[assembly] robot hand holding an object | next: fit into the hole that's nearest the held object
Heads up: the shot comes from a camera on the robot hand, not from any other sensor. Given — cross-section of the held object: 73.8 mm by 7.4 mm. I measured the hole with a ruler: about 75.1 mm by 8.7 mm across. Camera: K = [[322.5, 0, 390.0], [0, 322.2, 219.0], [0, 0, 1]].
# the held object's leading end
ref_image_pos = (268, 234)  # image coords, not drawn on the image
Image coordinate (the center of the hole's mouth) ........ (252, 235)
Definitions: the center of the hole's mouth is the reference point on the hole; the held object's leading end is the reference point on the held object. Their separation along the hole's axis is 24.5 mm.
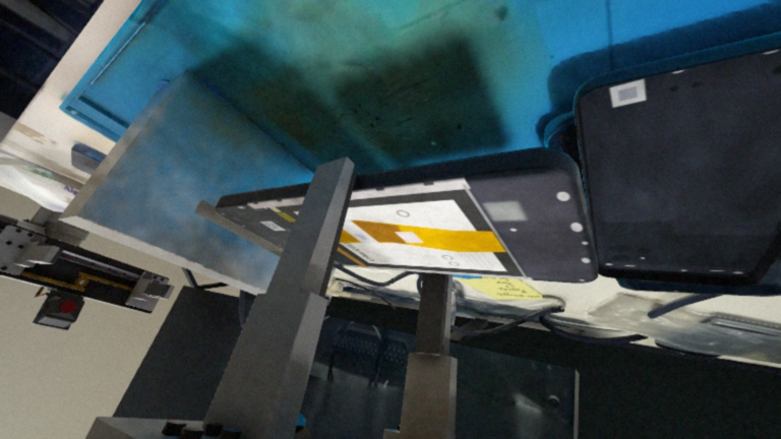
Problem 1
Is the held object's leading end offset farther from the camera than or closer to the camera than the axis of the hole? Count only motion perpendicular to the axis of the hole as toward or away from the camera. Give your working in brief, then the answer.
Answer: Leading end at (268, 234), hole at (252, 235)
Gap along the axis ≈ 24.5 mm
Pushed straight in, it lands at (246, 234)
Its miss has a component of 6.7 px closer to the camera
Scale that way ≈ 1.47 px/mm
Offset = 6.7 / 1.47 = 4.6 mm
Answer: Closer
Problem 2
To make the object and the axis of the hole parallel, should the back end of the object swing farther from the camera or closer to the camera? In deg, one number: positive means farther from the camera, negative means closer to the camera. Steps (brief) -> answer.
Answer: Leading end at (268, 234)
50 mm back along its center line: (326, 233)
If it were straight, that would be at (326, 233)
The difference has a component of 0.4 px farther from the camera
At about 1.51 px/mm, that's 0.4 / 1.51 = 0.3 mm
Its back end leans asin(0.3 / 50) = 0° that way
Answer: 0
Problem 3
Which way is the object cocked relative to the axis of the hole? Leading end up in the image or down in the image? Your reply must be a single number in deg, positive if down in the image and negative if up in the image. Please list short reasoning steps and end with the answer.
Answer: Leading end at (268, 234)
50 mm back along its center line: (326, 233)
If it were straight, that would be at (326, 233)
The difference has a component of 0.1 px down in the image
At about 2.0 px/mm, that's 0.1 / 2.0 = 0.0 mm
Its back end leans asin(0.0 / 50) = 0° that way
Answer: 0
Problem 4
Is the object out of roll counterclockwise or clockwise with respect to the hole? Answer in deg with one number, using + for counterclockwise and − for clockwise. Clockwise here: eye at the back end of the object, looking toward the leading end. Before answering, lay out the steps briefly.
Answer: Across its leading end, its midline runs from (265, 240) to (270, 228)
Matched to the hole, that would run from (265, 240) to (270, 228)
So it's rolled about 0°
Answer: 0
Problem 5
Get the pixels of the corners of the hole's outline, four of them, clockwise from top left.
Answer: (201, 199), (297, 252), (293, 263), (193, 212)
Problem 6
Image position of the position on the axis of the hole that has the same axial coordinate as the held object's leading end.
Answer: (275, 234)
